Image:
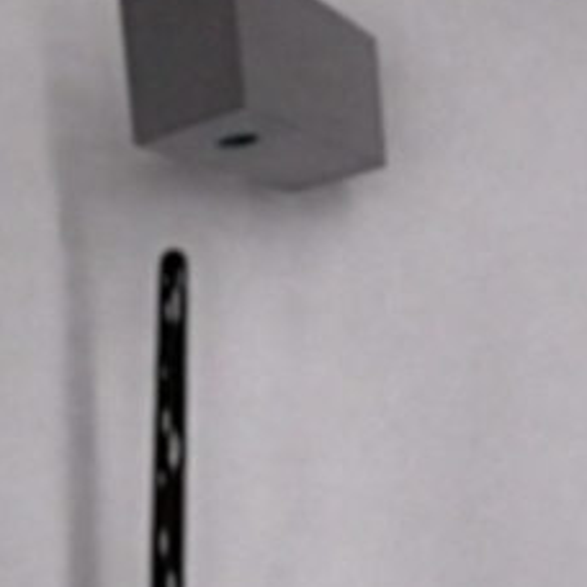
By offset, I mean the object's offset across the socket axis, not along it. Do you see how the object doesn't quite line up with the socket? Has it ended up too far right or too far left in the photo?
It's ended up too far left.
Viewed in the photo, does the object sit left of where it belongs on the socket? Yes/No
Yes
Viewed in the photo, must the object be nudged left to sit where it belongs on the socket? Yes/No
No
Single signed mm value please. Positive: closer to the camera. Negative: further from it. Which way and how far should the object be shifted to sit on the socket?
-8.7
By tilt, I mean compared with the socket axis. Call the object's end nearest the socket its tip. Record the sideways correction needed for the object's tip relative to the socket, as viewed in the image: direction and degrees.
Left, 7°
